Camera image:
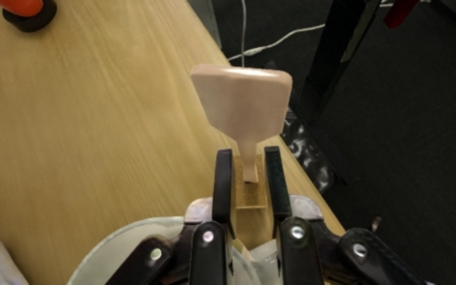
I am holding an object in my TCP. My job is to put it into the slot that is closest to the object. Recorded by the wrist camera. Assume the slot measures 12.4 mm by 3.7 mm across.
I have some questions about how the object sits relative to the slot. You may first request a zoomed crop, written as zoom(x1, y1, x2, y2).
zoom(190, 130, 290, 230)
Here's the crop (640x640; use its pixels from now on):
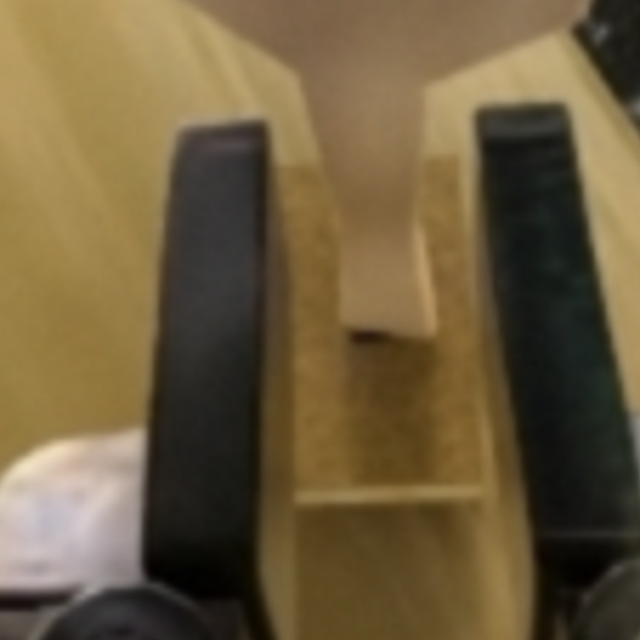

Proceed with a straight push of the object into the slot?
Not yet. Roll the object 11.9 degrees counterclockwise, as seen from its tail end. Then slide it straight in.

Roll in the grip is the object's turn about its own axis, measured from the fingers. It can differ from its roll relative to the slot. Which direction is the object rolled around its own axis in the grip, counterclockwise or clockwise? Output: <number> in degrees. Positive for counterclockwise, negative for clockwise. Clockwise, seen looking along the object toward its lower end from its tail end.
-12.0

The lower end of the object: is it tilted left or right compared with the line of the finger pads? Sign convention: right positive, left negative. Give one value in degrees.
-0.5
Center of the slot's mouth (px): (389,324)
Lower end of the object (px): (389,322)
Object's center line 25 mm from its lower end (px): (385,287)
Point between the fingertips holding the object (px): (378,191)
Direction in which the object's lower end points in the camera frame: [0.11, 0.30, 0.95]
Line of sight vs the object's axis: 8.6 degrees

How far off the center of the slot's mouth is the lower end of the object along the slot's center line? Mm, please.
Can't tell exactly when looking along the axis: roughly 0 to 12 mm. A side view would settle it.
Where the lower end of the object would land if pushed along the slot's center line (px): (390,325)
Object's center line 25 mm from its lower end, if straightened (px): (381,286)
